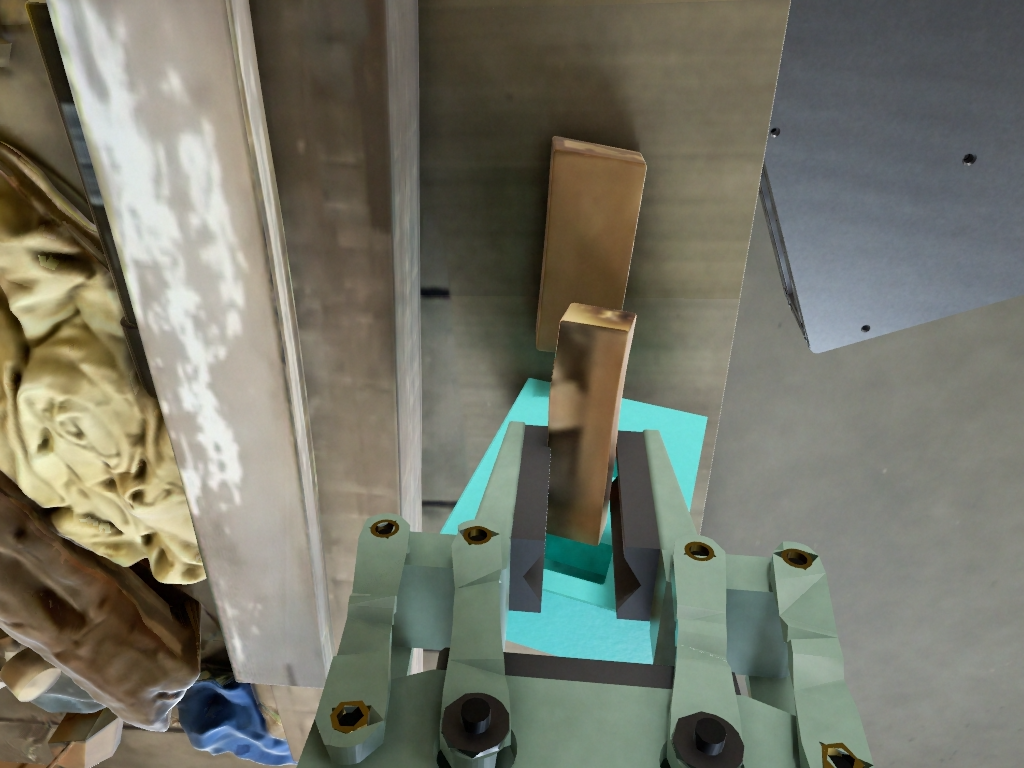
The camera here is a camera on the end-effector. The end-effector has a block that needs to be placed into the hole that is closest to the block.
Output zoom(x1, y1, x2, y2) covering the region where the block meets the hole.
zoom(410, 290, 750, 630)
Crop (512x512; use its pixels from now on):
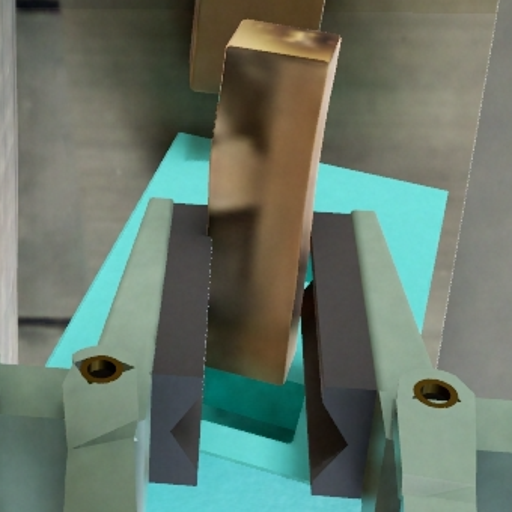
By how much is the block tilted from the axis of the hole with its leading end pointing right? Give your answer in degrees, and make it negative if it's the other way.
1
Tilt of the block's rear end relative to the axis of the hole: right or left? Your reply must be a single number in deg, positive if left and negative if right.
1
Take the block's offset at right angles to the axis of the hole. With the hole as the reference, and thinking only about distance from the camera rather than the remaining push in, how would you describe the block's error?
Further from the camera than the target
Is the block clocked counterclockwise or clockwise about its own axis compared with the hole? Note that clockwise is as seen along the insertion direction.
clockwise
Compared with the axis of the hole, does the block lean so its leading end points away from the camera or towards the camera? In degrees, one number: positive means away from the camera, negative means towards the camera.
0
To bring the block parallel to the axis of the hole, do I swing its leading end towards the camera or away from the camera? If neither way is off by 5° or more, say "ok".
ok
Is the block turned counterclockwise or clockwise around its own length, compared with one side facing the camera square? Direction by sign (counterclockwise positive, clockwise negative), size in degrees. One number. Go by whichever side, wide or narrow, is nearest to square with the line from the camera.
-13
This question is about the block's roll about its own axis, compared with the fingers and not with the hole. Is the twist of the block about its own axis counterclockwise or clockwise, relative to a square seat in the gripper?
clockwise
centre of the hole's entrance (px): (245, 398)
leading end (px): (250, 360)
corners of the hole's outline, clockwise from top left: (203, 356), (309, 385), (291, 445), (180, 413)
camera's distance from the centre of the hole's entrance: 22.3 cm
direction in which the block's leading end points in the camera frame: [-0.01, 0.82, 0.57]
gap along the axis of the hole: 7.9 mm
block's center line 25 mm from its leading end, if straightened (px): (262, 263)
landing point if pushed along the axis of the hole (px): (246, 388)
